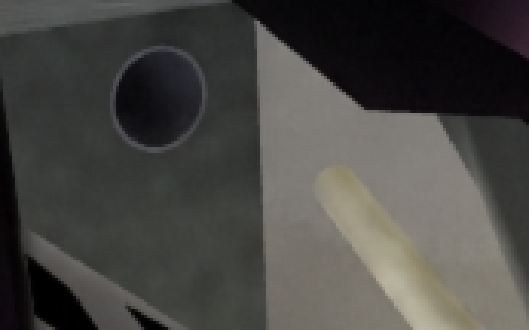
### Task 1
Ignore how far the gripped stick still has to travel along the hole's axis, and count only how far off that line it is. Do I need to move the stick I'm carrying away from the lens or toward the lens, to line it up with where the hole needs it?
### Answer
I need to move it toward the lens.
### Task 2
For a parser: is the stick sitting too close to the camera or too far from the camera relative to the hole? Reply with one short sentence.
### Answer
It is too far from the camera.
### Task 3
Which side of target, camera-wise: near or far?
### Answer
Far.
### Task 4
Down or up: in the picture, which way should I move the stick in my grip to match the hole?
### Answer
up
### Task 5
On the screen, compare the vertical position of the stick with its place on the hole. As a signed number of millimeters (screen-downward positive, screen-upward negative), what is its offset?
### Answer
+1.2 mm
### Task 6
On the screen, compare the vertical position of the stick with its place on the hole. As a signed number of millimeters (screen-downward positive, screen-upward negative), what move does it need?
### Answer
-1.2 mm
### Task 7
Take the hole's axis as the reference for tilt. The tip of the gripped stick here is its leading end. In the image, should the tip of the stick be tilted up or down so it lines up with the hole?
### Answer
down
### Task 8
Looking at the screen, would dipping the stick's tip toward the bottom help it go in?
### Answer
Yes
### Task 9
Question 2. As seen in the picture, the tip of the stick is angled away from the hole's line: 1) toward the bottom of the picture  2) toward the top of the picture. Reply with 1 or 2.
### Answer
2
